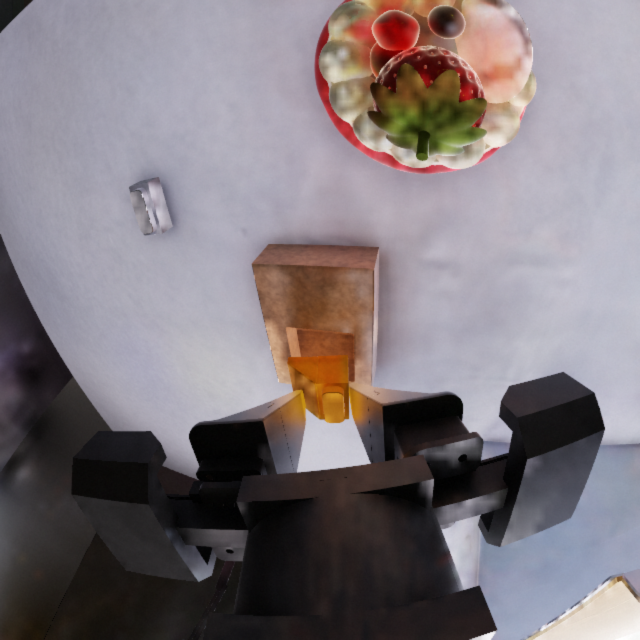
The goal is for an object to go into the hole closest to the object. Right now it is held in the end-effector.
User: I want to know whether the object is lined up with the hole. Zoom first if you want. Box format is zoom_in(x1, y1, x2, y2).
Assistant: zoom_in(260, 290, 390, 420)
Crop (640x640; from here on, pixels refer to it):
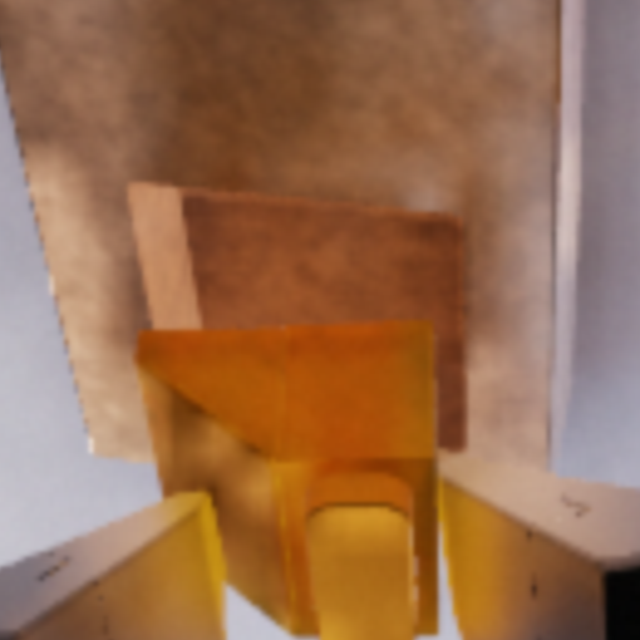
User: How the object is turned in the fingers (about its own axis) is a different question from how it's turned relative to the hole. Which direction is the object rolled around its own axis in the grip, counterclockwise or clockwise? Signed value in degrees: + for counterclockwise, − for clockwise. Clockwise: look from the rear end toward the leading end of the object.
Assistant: -2
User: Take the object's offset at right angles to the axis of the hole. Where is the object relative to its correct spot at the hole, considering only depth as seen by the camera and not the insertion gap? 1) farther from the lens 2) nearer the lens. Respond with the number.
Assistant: 1
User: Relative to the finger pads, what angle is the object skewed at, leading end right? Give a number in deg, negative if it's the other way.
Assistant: 6
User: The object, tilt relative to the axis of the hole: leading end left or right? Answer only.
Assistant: Left
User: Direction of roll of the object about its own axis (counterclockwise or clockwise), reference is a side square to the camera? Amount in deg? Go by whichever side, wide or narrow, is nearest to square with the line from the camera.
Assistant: Counterclockwise, 6°
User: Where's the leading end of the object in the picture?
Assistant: (295, 423)
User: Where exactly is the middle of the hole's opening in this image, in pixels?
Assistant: (303, 325)
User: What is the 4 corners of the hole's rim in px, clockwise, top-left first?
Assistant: (125, 181), (462, 213), (467, 454), (170, 417)
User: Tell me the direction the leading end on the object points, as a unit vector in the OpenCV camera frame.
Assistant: [0.04, -0.62, 0.78]
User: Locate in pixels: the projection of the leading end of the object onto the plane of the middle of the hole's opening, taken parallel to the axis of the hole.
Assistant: (303, 399)
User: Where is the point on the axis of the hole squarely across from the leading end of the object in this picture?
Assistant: (295, 348)
